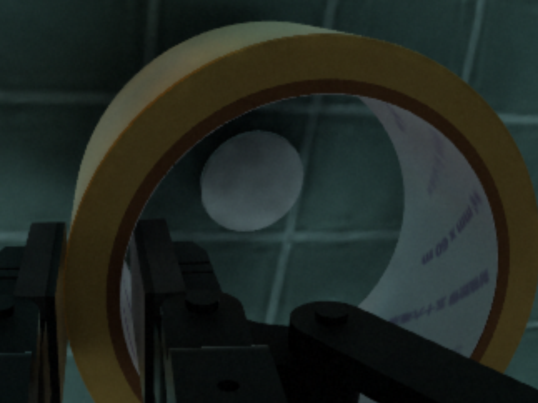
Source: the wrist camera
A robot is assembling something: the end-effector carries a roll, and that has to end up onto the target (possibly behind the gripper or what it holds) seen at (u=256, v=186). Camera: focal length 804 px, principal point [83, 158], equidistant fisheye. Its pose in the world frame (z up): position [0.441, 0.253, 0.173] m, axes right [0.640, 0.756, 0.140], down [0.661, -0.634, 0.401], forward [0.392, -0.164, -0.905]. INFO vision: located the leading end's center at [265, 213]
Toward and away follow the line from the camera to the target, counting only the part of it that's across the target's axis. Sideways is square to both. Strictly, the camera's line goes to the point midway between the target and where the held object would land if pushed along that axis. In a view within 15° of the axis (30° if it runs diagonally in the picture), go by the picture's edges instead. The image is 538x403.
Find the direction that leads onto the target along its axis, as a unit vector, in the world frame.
[0.00, 0.00, -1.00]

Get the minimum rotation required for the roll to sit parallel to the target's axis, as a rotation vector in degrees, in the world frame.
[0, 15, 0]

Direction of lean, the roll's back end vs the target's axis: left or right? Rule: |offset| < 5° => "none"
none

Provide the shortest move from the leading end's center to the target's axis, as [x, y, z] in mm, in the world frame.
[0.4, 2.2, 0.0]

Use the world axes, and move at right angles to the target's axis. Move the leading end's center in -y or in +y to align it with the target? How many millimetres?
+y, 2.2 mm

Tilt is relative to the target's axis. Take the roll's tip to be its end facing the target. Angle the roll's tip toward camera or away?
toward

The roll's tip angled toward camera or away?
away
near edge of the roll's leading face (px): [150, 61]
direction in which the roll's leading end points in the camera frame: [0.03, -0.21, 0.98]
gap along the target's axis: 12.7 mm
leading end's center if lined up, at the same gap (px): [272, 209]
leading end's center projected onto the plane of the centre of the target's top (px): [249, 191]
